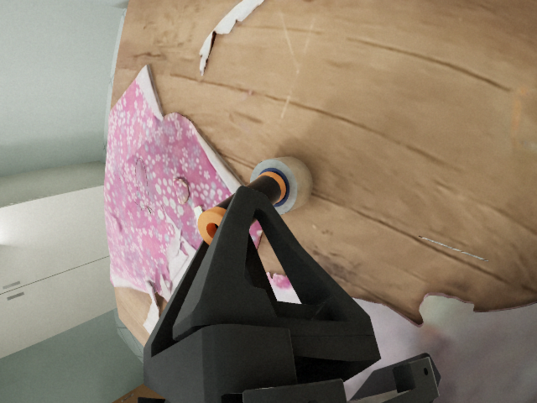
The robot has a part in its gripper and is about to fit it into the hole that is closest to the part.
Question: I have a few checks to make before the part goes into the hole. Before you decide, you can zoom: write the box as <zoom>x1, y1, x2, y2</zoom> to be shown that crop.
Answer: <zoom>180, 130, 350, 300</zoom>
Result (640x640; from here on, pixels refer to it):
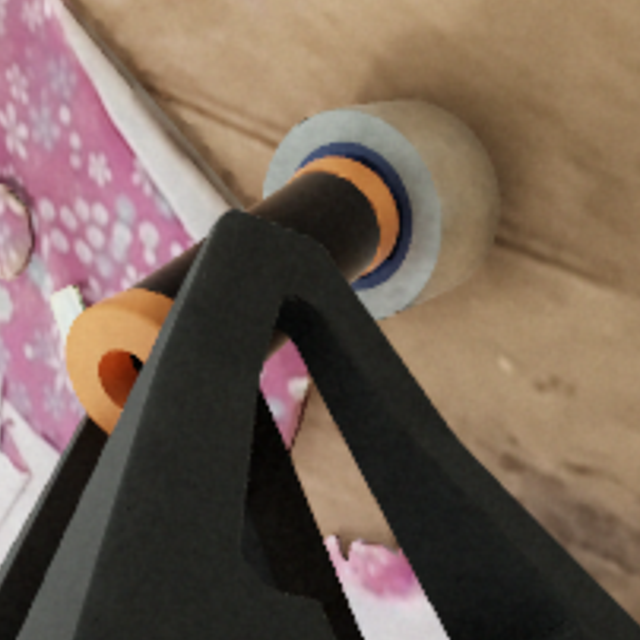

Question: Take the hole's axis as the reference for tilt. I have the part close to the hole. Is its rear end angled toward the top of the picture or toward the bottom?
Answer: Bottom

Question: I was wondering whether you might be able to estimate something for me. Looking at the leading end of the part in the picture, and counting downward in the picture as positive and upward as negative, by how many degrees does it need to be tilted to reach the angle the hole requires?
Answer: +12°

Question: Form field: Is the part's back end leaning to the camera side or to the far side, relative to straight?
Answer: The back end leans 4° to the camera side.

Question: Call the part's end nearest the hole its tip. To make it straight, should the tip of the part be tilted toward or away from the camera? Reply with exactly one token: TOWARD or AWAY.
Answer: TOWARD

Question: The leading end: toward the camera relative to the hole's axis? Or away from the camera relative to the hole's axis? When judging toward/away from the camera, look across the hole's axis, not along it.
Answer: toward

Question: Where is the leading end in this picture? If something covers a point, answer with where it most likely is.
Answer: (343, 214)

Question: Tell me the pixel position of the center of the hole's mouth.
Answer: (347, 216)

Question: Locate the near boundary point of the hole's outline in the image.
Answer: (400, 201)

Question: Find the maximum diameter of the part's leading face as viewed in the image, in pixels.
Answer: 122 px

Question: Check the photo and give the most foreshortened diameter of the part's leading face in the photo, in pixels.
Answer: 102 px

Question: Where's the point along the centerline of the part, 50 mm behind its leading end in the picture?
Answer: (161, 355)

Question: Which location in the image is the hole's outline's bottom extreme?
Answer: (364, 279)

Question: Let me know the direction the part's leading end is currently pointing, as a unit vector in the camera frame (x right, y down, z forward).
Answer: [0.43, -0.37, 0.82]

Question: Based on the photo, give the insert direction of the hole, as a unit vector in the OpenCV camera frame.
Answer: [0.56, -0.20, 0.81]

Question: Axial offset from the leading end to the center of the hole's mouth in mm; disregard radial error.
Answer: 3 mm

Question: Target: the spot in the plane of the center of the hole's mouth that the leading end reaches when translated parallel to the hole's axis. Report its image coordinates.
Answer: (353, 211)
